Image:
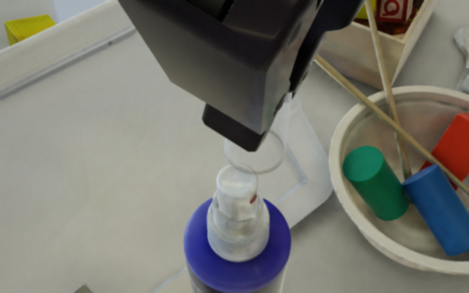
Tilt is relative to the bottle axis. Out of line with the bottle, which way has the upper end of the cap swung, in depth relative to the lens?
Away from the lens
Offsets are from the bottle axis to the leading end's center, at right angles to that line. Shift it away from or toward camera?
Toward
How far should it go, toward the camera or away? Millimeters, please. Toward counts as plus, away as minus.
+7.6 mm
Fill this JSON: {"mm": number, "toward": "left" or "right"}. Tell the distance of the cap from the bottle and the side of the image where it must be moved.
{"mm": 6.3, "toward": "left"}
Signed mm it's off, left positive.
-6.3 mm
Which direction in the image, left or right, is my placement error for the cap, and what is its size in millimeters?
Right, 6.3 mm
